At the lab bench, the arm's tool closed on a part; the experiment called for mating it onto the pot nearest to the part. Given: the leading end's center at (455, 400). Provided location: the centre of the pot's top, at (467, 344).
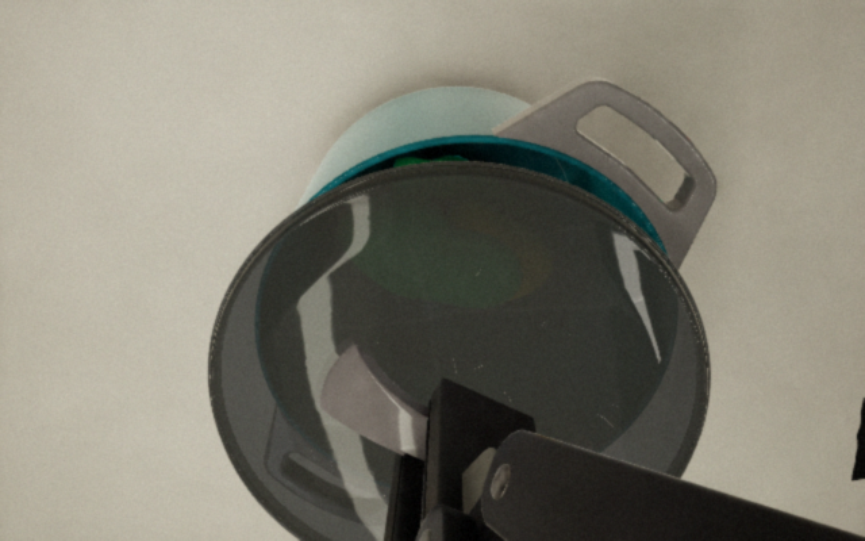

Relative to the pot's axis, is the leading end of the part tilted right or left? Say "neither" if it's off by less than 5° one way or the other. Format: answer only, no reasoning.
neither
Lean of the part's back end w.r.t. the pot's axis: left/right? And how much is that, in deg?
Left, 3.0°
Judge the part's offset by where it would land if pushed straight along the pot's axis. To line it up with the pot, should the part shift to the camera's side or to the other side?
the other side
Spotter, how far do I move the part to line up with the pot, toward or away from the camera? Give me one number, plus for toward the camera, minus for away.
-1.8 mm
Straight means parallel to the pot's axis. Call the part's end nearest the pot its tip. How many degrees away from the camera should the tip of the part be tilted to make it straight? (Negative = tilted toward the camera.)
-3.1°
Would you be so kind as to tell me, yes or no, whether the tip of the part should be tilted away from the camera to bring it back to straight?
No
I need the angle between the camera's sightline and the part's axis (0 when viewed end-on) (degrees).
35.1°
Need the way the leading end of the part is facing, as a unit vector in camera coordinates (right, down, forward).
[0.04, -0.40, 0.92]
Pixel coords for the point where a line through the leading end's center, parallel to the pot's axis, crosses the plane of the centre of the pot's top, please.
(450, 340)
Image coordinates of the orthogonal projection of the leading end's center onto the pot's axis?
(474, 405)
